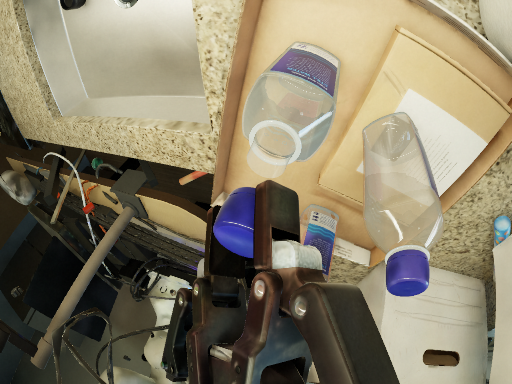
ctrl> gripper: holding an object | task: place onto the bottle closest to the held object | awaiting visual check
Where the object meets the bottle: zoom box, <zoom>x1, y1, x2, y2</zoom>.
<zoom>190, 130, 340, 280</zoom>
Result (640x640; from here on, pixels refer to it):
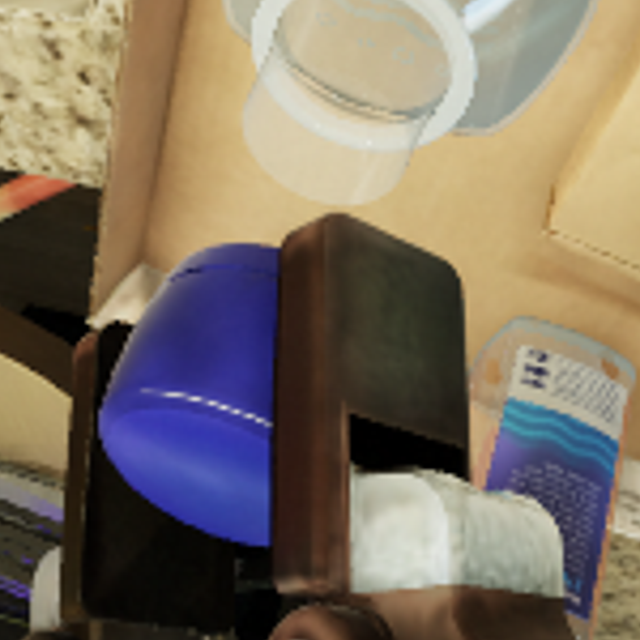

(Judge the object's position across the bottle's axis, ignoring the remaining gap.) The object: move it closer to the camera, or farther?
Closer
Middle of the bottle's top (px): (324, 138)
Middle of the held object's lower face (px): (283, 330)
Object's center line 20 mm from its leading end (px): (223, 466)
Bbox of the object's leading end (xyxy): [166, 237, 406, 409]
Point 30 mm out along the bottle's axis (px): (246, 305)
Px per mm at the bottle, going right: 7.7
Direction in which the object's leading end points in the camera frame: [0.32, -0.70, 0.64]
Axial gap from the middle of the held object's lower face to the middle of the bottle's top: 26.0 mm
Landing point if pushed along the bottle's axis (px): (343, 188)
